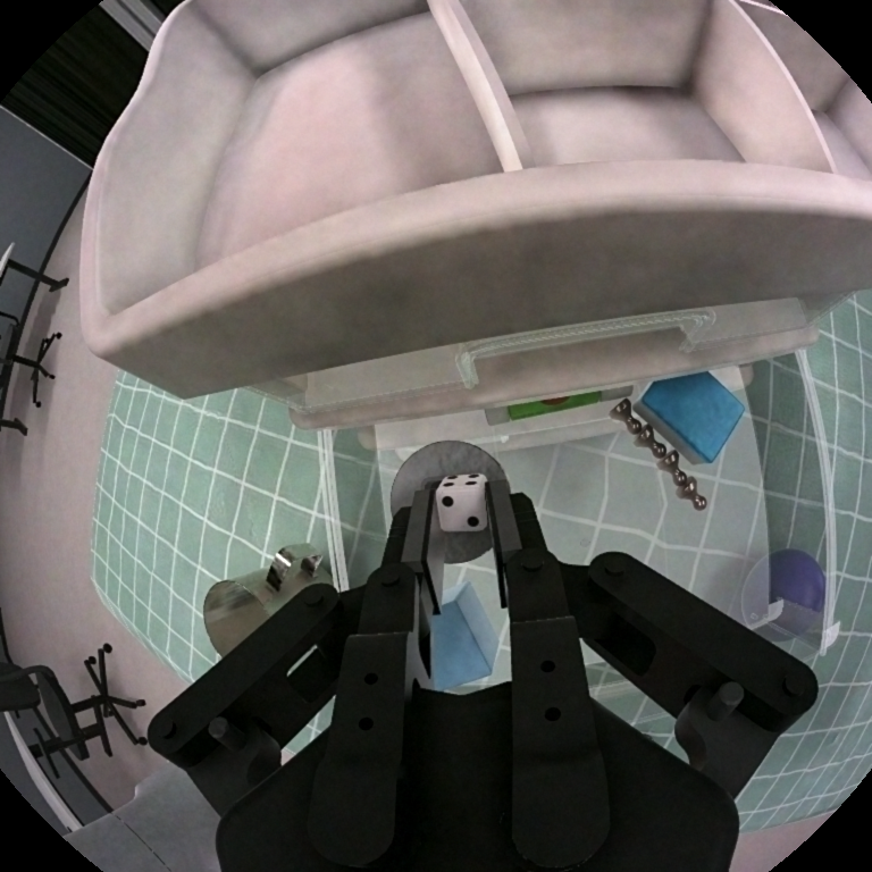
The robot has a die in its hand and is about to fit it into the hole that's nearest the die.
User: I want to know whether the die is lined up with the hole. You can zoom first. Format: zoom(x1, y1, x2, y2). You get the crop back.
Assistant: zoom(370, 400, 560, 590)
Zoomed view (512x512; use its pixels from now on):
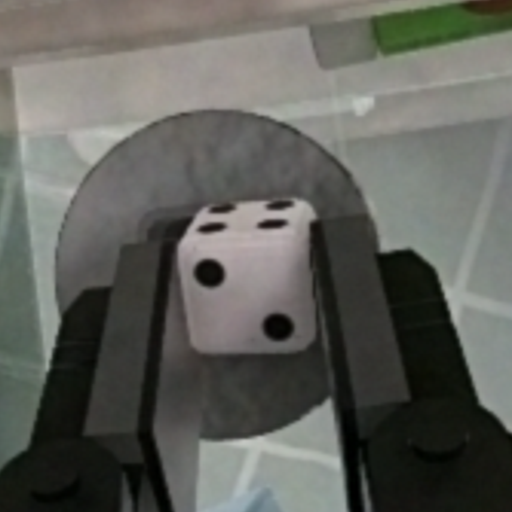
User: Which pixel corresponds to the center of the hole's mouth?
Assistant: [212, 276]
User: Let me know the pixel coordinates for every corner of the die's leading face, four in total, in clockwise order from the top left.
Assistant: [198, 202], [314, 194], [325, 303], [212, 308]
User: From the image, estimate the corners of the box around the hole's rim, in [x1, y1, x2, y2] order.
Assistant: [144, 206, 281, 343]
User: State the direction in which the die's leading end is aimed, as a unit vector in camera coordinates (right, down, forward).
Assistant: [0.21, -0.21, 0.95]
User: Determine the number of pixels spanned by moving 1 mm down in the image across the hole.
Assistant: 6.8
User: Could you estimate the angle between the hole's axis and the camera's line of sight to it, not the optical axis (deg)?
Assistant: 12
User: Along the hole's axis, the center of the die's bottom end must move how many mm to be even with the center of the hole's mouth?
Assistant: Hard to tell from nearly end-on: probably 3 to 19 mm. A side view would help.
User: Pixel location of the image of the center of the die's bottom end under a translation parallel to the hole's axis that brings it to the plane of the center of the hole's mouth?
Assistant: [276, 252]
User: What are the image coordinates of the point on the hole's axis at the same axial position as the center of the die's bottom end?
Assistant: [193, 279]
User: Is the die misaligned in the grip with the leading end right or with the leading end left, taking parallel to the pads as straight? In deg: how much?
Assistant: 8° right
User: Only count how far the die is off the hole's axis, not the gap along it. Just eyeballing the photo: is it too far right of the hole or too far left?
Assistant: It's too far right.
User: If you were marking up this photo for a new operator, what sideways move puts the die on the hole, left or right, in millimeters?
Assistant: Left, 9 mm
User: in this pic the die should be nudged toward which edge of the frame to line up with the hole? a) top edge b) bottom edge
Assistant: b
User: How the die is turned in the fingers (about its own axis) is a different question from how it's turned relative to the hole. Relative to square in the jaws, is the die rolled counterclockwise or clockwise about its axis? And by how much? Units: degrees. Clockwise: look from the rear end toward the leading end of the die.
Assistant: 1° clockwise
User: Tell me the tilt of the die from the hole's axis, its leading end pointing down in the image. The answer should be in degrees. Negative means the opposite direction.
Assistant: -20
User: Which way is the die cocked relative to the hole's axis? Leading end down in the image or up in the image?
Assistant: up
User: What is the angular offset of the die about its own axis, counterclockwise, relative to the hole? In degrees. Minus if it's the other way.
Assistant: -2
